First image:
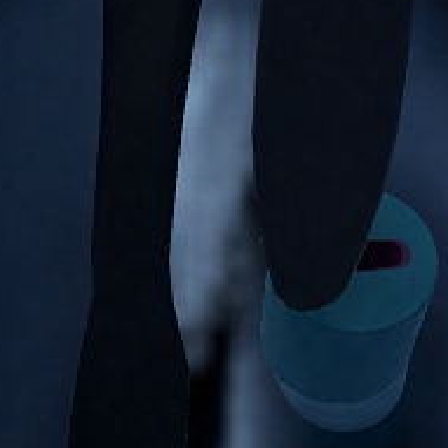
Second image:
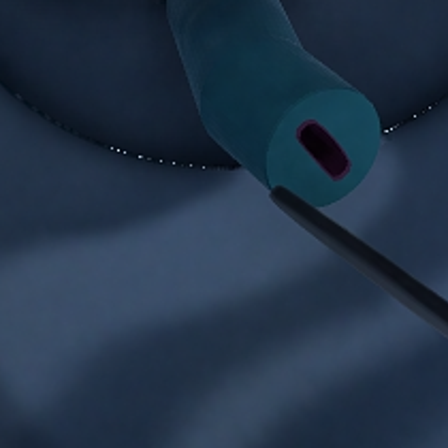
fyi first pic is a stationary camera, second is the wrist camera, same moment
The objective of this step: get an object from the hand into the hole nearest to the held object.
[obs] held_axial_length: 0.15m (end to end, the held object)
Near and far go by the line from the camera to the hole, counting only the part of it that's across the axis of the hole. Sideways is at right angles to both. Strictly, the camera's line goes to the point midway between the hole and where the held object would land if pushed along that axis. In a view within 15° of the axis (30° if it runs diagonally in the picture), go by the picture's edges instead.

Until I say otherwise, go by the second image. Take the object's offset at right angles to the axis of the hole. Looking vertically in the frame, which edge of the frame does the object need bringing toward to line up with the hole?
The top edge

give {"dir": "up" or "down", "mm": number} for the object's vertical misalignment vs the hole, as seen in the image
{"dir": "down", "mm": 9.5}

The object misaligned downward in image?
Yes

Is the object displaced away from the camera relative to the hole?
No

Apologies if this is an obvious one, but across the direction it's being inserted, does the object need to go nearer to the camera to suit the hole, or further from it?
further

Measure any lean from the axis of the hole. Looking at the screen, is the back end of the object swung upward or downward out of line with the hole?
upward

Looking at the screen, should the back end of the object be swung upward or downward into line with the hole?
downward

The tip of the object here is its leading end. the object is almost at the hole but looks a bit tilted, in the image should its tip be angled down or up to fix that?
its tip should be angled up.
